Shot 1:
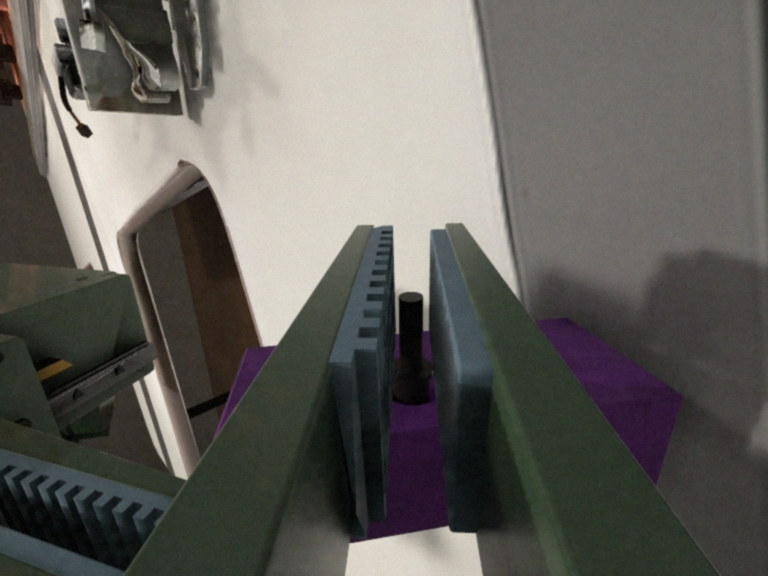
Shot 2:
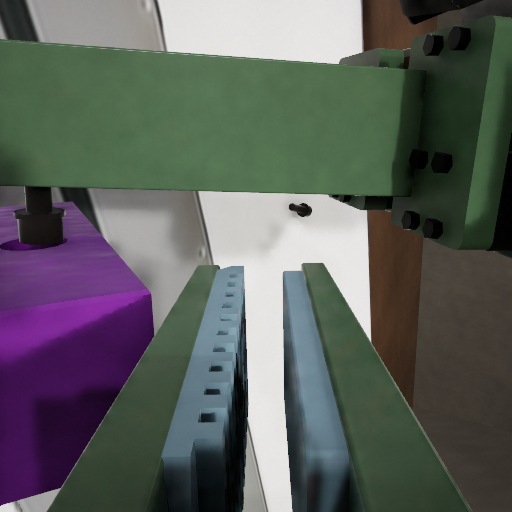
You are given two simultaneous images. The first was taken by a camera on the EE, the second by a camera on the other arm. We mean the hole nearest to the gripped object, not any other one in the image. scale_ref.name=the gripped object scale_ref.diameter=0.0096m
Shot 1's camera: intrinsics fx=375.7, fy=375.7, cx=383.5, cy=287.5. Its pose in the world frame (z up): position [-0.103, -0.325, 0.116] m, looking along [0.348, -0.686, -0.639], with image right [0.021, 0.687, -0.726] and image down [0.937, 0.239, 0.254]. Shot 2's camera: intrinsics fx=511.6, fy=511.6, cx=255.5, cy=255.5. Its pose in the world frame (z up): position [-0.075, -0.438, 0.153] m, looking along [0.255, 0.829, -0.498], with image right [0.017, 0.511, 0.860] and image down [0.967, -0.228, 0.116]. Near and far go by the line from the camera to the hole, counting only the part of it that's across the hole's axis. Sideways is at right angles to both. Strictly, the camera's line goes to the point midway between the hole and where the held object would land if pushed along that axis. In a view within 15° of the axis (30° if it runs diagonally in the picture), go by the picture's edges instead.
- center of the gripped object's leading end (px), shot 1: (411, 389)
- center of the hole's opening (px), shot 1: (411, 387)
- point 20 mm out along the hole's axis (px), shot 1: (412, 307)
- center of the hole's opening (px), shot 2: (34, 243)
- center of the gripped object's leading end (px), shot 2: (41, 240)
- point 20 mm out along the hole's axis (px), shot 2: (20, 142)
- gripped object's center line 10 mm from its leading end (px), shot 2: (38, 190)
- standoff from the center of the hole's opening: 1 mm
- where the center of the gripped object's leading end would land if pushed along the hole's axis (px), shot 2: (42, 242)
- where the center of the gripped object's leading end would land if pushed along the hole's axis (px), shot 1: (411, 391)

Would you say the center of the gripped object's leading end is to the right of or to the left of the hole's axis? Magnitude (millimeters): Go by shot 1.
0 mm

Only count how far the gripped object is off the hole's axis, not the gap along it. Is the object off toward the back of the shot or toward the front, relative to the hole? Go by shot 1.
Toward the front

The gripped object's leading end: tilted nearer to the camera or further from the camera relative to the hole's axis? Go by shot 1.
further
